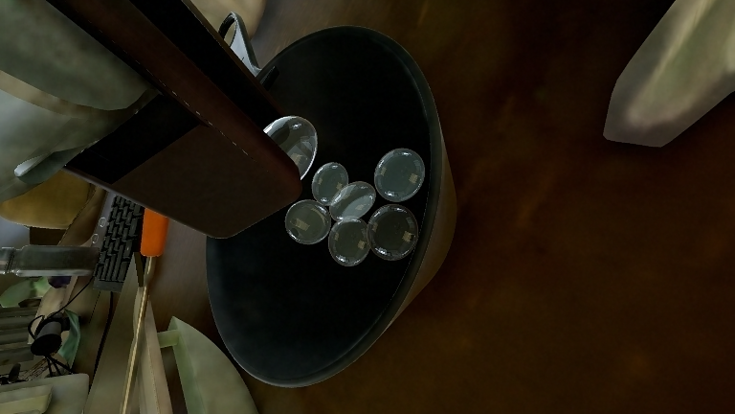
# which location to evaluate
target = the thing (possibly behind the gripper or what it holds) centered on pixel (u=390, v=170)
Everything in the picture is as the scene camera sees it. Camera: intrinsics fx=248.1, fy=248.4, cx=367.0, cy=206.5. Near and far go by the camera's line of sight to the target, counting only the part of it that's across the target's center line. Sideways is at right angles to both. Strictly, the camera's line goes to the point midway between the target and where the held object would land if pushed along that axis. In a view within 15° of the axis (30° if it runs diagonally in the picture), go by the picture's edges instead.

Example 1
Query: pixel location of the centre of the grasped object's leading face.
x=294, y=162

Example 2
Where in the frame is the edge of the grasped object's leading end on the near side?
x=312, y=173

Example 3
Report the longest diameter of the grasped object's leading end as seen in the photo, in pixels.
75 px

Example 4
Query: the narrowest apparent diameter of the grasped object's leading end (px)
37 px

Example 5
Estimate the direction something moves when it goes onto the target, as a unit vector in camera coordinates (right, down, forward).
[0.60, 0.19, 0.78]

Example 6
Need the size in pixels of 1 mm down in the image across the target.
3.0

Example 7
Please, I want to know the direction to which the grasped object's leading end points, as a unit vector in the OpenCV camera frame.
[0.57, 0.37, 0.73]

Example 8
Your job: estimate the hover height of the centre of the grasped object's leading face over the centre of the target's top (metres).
0.0328 m

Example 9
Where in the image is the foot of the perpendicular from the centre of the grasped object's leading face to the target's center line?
x=315, y=126

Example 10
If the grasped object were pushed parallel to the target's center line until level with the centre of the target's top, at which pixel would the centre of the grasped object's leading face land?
x=374, y=194

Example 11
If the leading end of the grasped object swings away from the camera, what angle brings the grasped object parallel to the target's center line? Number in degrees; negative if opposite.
5

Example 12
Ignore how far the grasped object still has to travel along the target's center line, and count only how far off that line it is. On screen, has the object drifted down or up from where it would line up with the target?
Down

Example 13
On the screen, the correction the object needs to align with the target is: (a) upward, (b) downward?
(a) upward

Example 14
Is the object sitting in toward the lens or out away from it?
out

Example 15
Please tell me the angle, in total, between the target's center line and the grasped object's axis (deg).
11 degrees
